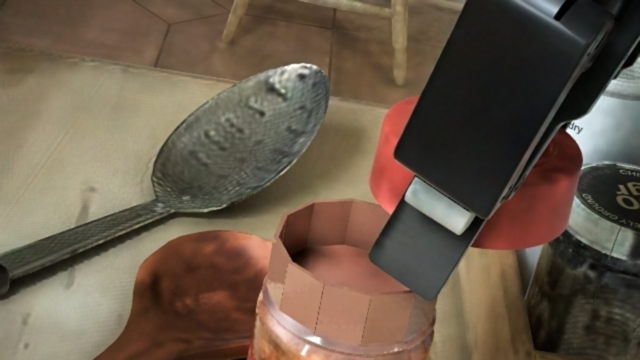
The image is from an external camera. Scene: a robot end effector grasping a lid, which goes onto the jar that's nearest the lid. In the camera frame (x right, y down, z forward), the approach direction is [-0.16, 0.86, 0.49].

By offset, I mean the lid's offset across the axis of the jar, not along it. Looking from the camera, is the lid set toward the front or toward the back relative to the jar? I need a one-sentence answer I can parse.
It is set toward the back.
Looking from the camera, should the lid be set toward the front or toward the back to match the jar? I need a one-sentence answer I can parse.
It should be set toward the front.
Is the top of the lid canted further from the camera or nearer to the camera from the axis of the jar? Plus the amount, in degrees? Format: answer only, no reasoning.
1° further
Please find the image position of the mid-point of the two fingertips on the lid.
(439, 241)
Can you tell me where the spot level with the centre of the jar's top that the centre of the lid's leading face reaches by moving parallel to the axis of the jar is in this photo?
(454, 254)
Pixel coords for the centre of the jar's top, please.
(361, 244)
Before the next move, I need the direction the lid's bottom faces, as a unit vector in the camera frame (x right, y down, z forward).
[-0.15, 0.87, 0.47]
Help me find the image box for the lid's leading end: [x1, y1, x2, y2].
[368, 149, 568, 250]
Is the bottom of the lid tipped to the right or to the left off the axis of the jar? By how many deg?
1° right
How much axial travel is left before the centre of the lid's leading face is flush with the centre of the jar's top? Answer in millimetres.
19 mm
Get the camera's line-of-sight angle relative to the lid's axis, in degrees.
63
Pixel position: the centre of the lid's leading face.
(468, 196)
